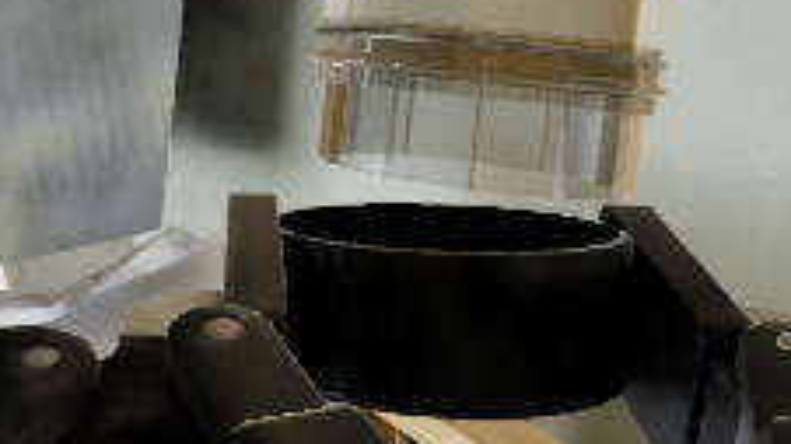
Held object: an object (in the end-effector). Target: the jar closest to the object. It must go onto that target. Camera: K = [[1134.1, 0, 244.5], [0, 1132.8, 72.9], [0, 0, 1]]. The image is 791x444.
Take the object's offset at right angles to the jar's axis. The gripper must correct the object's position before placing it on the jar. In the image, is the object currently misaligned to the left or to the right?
To the left
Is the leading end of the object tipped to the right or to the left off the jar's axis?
left
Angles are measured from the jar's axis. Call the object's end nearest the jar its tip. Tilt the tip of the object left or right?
Right
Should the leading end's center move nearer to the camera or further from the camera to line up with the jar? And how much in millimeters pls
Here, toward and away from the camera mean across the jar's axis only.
Unclear from this view: probably between 4.0 mm nearer and 19.0 mm further. I'd look again from closer, or from another side.
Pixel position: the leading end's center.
(442, 224)
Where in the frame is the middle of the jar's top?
(471, 175)
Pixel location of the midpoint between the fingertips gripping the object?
(428, 254)
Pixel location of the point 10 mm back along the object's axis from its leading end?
(441, 296)
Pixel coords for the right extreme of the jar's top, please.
(633, 195)
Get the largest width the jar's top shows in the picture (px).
316 px
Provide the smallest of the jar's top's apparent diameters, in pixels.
27 px
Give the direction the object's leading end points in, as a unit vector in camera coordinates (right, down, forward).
[0.01, -1.00, -0.01]
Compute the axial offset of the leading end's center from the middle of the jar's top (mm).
7.0 mm
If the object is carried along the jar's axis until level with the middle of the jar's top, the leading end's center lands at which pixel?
(448, 174)
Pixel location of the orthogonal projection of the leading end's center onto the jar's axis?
(466, 224)
